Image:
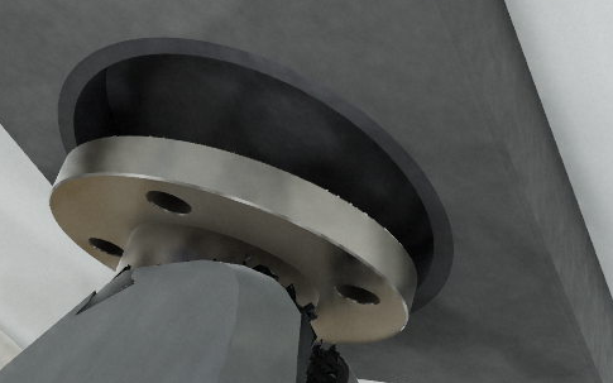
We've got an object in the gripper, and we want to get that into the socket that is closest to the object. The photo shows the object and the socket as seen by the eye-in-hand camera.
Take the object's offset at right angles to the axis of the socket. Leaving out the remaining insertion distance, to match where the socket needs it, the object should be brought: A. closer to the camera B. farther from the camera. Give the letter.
B

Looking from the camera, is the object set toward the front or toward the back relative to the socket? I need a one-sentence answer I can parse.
It is set toward the front.

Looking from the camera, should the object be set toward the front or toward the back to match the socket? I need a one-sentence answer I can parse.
It should be set toward the back.

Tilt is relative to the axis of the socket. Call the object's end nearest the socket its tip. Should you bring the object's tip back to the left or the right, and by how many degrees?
The right, 7°

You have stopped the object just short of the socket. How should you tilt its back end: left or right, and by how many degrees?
Left, 7°

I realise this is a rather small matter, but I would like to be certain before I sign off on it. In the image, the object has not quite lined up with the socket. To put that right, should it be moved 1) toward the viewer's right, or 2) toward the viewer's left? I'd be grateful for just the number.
2

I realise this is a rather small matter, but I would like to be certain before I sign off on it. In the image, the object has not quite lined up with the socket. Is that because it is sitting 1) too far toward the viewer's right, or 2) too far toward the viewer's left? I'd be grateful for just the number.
1

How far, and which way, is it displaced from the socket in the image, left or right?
1.3 mm right

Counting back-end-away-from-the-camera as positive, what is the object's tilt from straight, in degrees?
10 degrees

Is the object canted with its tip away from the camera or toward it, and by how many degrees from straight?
Tip toward the camera, 10°

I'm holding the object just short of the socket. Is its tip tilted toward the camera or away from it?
Toward the camera.
